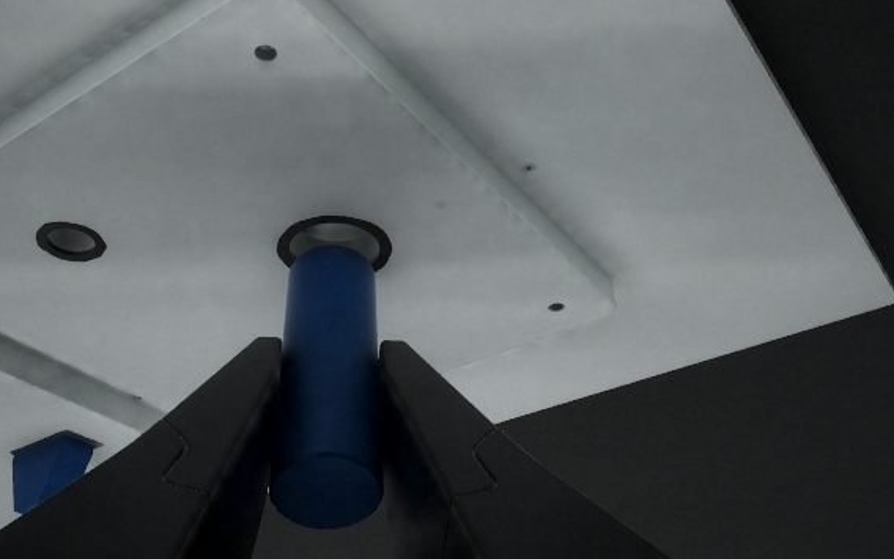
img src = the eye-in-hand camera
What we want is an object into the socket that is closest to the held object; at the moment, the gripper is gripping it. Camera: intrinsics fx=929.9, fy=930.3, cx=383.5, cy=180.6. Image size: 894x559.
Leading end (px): (331, 278)
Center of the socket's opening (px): (334, 249)
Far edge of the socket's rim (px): (333, 274)
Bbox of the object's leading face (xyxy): [288, 243, 375, 311]
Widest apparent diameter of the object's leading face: 87 px
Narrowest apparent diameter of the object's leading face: 69 px
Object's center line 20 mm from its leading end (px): (330, 351)
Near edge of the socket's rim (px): (335, 222)
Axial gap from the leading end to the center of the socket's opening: 6.4 mm
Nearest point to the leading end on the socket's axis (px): (333, 277)
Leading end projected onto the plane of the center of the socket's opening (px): (332, 249)
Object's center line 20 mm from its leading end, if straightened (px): (328, 376)

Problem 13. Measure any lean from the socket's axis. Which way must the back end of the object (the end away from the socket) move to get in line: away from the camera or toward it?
Away from the camera

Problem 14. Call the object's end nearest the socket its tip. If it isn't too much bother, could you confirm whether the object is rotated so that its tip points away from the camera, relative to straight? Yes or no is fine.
Yes

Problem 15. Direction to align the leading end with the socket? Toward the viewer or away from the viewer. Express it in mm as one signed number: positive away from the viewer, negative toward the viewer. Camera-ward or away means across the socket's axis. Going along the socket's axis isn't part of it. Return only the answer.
-0.2
